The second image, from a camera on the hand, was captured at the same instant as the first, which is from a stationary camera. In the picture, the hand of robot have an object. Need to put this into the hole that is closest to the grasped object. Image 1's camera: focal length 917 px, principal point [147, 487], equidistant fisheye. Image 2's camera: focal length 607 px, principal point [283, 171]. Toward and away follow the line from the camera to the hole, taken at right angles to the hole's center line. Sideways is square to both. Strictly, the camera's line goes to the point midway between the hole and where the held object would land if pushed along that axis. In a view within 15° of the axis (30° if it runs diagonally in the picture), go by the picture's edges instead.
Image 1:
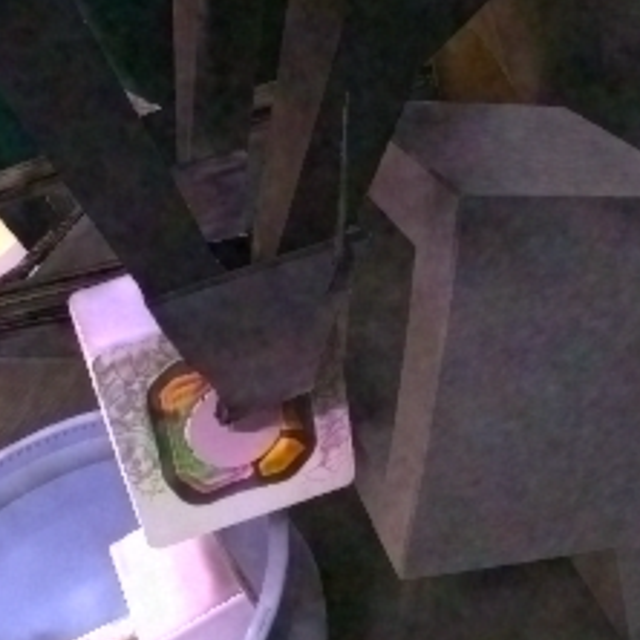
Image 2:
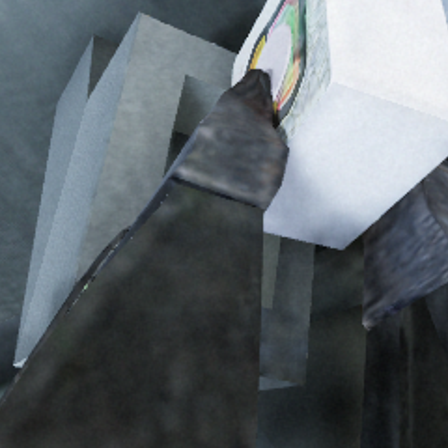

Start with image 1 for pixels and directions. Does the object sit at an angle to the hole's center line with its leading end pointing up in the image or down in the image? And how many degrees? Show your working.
Leading end at [320, 356]
30 mm back along its center line: [148, 411]
If it were straight, that would be at [140, 372]
The difference has a component of 40.4 px down in the image
At about 6.17 px/mm, that's 40.4 / 6.17 = 6.5 mm
Its tail end leans asin(6.5 / 30) = 13° that way, so its leading end points up in the image
Final answer: Up, 13 degrees

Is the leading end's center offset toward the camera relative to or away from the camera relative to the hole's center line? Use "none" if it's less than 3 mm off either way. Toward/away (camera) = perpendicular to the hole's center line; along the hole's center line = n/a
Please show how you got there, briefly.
Image 1: leading end at [320, 356], hole at [373, 336]
Image 2: leading end at [282, 152], hole at [227, 187]
Let g be the gap along the axis, d the offset away from image 1's camera, and s the offset downward in image 1
s ≈ 2.6 mm
In image 1 it looks 9.2 mm out along the axis: 0.94 g + 0.33 d = 9.2
In image 2 it looks 12.4 mm out along the axis: 0.54 g + 0.79 d + 0.28 s = 12.4
Solving: g = 6.1 mm, d = 10.6 mm
Final answer: Away

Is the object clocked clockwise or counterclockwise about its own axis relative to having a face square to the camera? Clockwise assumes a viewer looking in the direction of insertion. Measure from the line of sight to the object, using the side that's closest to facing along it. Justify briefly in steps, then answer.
Across its leading end, its midline runs from [304, 253] to [332, 446]
Square to the camera, that would run from [283, 247] to [354, 466]
So it's rolled about 34° clockwise
Final answer: Clockwise

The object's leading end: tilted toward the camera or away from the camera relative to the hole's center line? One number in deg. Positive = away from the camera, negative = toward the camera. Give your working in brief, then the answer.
If it were straight, the object would be seen about 74° from end-on
It's seen about 75° from end-on
Its tail end leans 75 - 74 = 1° away from the camera, so its leading end points toward the camera
Final answer: -1

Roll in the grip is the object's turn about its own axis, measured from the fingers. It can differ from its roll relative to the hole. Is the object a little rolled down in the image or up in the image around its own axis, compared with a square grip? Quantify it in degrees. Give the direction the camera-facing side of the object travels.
Up, 4 degrees

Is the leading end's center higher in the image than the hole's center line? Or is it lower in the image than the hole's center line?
Lower

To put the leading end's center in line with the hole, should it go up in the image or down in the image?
Up
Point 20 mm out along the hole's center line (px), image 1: [249, 345]
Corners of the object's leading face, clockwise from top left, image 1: [280, 229], [331, 282], [356, 481], [310, 414]
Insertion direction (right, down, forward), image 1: [0.99, -0.11, 0.08]
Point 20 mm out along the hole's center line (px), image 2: [281, 147]
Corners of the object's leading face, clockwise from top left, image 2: [233, 64], [327, 95], [338, 253], [223, 227]
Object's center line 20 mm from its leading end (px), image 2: [333, 85]
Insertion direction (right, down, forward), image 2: [-0.51, 0.34, 0.79]
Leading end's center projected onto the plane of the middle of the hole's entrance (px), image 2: [266, 163]
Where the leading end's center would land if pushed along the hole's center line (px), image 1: [354, 353]
